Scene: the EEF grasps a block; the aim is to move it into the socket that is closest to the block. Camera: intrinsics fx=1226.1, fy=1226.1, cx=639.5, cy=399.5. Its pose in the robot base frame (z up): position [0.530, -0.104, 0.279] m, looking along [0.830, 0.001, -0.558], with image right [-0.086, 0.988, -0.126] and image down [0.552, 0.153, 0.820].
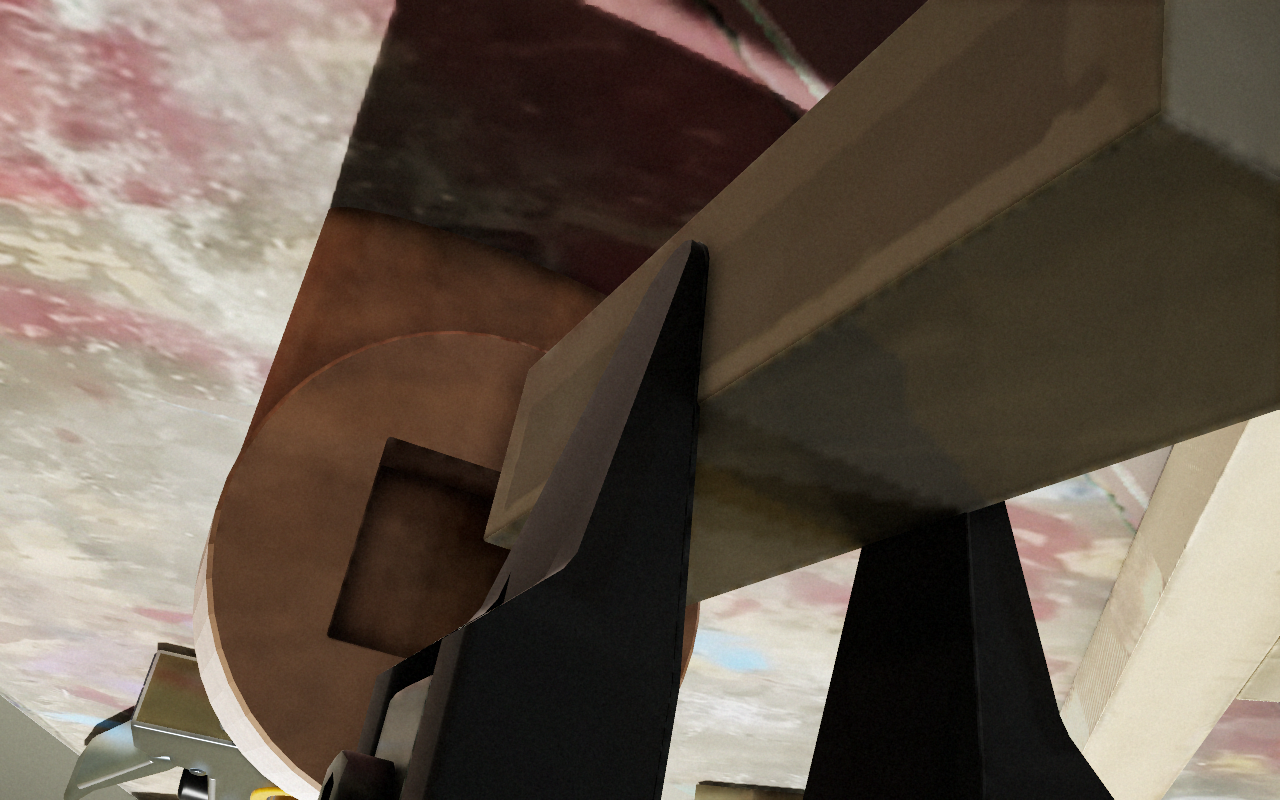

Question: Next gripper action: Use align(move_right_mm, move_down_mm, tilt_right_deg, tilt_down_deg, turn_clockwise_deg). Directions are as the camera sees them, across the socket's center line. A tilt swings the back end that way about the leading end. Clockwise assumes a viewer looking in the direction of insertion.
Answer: align(-8.5, 5.4, -3, 1, 0)
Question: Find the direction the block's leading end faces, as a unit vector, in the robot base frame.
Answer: [0.91, -0.37, -0.19]
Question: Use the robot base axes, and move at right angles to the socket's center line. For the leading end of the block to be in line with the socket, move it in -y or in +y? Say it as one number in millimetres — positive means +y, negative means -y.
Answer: -7.2
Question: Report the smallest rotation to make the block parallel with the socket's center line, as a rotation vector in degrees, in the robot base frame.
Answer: [1, 2, 3]
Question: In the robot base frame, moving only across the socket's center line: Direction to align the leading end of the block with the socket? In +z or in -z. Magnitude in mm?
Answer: +z, 7.0 mm
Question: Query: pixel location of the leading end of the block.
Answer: (606, 488)
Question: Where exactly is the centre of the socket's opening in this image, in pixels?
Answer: (473, 567)
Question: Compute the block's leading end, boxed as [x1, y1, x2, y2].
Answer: [481, 368, 717, 608]
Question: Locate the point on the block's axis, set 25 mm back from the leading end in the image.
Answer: (721, 420)
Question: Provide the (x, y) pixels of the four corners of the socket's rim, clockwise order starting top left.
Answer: (388, 435), (604, 505), (559, 700), (325, 636)
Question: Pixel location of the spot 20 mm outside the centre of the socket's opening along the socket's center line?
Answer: (522, 535)
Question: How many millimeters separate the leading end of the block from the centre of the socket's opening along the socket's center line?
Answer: 20.8 mm
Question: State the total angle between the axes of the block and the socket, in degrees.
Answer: 4°
